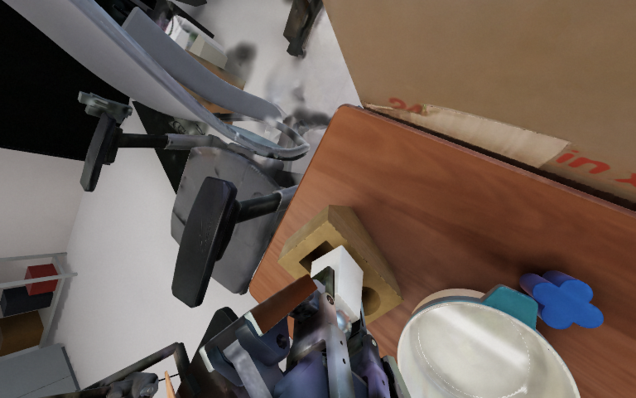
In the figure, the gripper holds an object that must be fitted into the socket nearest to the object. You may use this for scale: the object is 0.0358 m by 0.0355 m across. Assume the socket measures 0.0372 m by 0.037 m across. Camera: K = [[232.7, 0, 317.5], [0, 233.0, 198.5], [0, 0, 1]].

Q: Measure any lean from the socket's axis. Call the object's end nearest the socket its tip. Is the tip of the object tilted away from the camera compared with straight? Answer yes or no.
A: no
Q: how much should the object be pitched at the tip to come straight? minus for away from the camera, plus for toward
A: -3°
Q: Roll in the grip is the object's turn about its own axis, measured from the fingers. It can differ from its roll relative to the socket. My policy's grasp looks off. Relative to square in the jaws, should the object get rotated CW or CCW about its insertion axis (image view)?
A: CCW
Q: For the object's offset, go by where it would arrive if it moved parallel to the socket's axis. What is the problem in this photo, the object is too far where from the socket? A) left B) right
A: B
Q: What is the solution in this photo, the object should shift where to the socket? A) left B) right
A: A
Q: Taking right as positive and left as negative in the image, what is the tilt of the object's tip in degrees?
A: 3°
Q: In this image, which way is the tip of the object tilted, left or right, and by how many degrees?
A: Right, 3 degrees
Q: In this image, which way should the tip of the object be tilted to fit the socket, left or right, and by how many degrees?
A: Left, 3 degrees
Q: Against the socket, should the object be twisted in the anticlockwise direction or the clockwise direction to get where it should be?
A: anticlockwise
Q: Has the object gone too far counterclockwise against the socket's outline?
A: No
